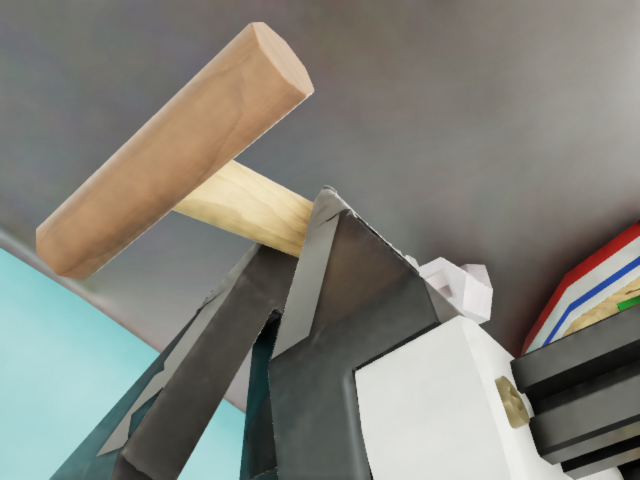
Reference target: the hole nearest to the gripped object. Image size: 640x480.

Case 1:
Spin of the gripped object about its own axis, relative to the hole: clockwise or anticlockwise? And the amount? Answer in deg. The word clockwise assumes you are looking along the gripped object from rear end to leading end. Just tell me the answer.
anticlockwise, 3 degrees
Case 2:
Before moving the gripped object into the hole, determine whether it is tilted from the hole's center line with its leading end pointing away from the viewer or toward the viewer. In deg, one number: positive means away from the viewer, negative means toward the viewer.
-4
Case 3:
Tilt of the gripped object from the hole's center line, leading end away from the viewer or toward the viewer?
toward
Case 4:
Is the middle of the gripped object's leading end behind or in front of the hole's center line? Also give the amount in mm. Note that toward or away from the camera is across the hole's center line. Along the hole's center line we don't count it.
in front, 4 mm
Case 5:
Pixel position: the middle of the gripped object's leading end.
[413, 279]
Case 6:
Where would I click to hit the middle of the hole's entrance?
[436, 289]
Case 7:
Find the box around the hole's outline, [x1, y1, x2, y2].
[419, 271, 453, 307]
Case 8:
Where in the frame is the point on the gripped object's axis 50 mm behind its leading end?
[333, 243]
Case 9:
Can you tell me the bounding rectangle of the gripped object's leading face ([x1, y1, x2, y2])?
[399, 263, 428, 295]
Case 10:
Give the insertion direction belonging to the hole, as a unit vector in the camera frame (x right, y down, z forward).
[0.54, 0.23, 0.81]
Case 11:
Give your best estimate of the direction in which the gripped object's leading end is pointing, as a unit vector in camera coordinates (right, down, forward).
[0.58, 0.26, 0.77]
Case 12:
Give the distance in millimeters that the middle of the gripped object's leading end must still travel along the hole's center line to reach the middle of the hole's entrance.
33 mm
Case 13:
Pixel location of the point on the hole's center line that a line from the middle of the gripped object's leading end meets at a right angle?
[403, 274]
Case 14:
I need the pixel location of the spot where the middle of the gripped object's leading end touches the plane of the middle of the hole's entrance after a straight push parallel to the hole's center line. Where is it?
[445, 293]
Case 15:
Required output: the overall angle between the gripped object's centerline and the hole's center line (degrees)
4 degrees
